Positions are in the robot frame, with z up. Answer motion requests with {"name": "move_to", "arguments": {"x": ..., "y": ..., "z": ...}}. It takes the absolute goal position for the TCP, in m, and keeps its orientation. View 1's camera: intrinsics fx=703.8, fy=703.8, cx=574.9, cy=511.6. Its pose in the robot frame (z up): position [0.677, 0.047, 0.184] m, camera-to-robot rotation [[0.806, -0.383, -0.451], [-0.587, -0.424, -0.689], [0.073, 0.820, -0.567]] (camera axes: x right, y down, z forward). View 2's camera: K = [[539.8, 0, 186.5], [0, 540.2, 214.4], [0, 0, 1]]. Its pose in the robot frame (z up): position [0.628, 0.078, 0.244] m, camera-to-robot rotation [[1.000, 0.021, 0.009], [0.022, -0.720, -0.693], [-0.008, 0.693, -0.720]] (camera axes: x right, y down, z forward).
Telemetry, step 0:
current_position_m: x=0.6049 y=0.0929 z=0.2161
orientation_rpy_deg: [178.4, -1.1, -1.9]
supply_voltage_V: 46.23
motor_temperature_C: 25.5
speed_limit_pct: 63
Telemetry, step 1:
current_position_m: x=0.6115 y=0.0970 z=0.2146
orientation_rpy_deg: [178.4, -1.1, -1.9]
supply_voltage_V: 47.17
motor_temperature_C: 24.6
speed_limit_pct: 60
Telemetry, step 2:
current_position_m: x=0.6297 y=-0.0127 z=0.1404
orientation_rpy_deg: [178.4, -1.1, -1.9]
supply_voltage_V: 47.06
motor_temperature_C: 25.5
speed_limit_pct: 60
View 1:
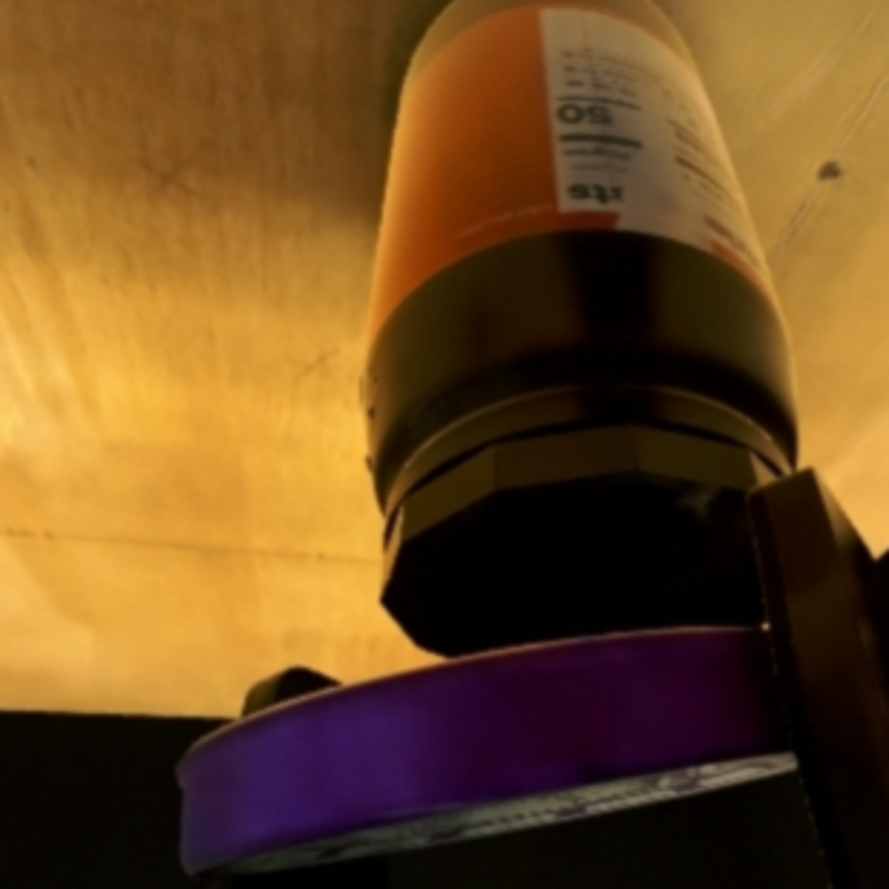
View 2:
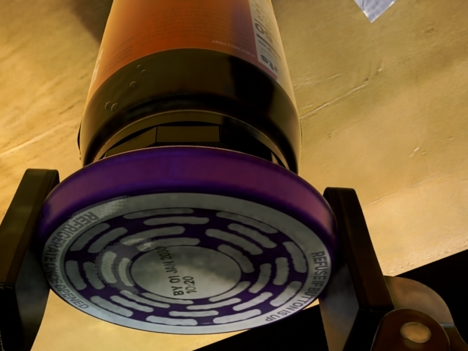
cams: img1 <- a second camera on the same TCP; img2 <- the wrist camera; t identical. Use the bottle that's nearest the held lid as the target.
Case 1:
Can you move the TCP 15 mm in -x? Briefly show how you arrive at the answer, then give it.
Now at x=0.6297 y=-0.0127 z=0.1404
Move by x=-0.0150 y=0.0000 z=0.0000
x: 0.6297 - 0.0150 = 0.6147
y: -0.0127 + 0.0000 = -0.0127
z: 0.1404 + 0.0000 = 0.1404
Answer: {"name": "move_to", "arguments": {"x": 0.6147, "y": -0.0127, "z": 0.1404}}
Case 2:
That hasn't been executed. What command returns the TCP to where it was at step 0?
{"name": "move_to", "arguments": {"x": 0.6049, "y": 0.0929, "z": 0.2161}}
